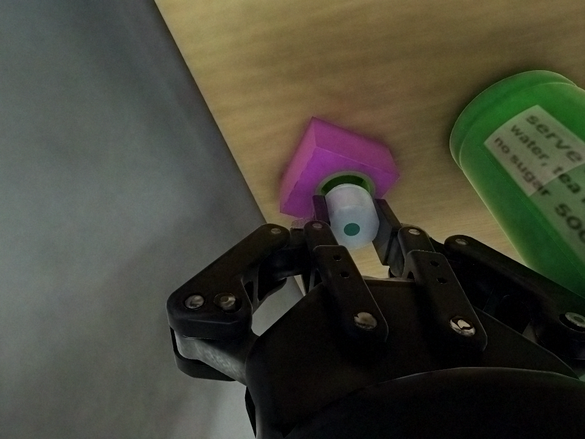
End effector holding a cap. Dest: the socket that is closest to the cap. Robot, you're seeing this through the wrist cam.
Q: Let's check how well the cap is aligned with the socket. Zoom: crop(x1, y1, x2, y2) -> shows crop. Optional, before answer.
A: crop(290, 180, 390, 280)
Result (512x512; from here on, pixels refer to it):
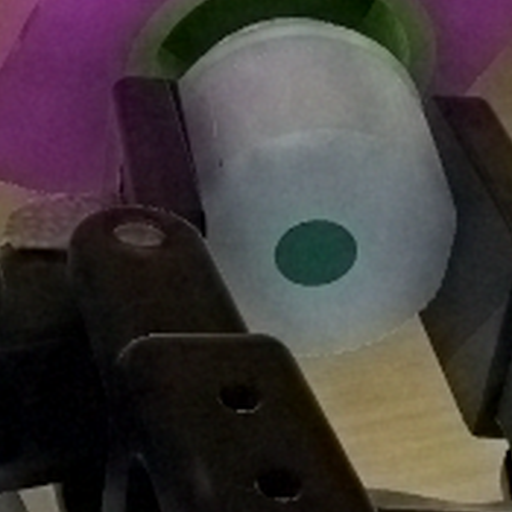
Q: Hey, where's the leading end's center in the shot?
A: (284, 111)
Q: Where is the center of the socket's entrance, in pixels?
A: (278, 75)
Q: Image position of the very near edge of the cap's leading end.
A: (265, 20)
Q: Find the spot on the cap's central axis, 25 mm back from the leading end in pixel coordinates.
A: (311, 232)
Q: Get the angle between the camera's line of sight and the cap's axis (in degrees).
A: 32.0°
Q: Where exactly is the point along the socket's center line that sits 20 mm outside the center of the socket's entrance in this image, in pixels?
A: (303, 195)
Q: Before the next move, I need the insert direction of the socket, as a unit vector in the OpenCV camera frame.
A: [-0.02, -0.74, 0.68]
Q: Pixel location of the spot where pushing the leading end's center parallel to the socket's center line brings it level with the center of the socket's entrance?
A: (277, 79)
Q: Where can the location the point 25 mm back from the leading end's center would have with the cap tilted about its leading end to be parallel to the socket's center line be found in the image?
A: (316, 270)
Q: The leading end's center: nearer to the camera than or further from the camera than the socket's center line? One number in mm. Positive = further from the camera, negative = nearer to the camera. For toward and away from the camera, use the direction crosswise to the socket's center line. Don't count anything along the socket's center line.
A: +0.5
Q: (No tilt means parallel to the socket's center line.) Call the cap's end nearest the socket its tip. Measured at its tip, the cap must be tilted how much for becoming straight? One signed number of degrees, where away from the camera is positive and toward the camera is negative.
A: -13.2°
